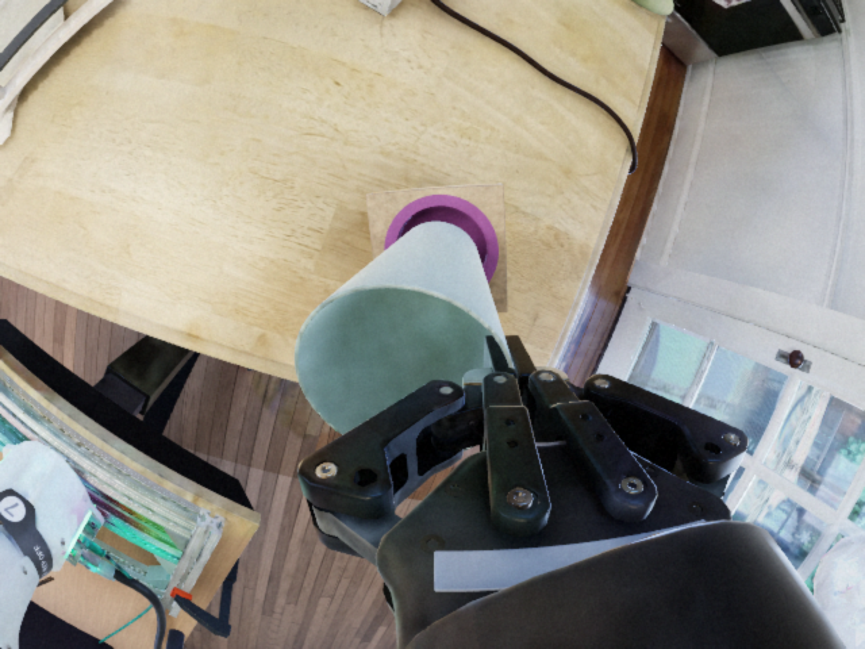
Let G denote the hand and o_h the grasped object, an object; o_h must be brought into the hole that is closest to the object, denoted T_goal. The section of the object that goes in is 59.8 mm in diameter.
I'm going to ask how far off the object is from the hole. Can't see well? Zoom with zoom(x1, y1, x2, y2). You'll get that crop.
zoom(250, 130, 580, 460)
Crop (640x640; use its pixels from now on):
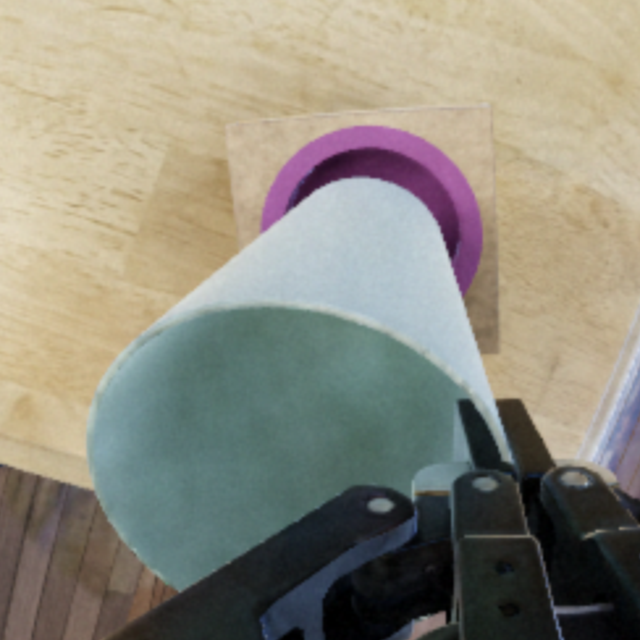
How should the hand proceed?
Tilt the object's tail end 9 degrees up in the image, pivoting on its leading end. Move the object 4 mm up in the image. Then slide it straight in.
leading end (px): [364, 253]
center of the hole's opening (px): [370, 237]
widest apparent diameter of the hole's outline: 179 px
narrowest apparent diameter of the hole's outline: 173 px
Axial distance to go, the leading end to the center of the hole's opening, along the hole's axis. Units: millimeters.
Unclear when looking along the axis: probably 0 to 21 mm. A side view would settle it.
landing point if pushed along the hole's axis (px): [367, 246]
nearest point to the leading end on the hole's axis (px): [367, 242]
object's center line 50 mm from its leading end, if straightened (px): [346, 292]
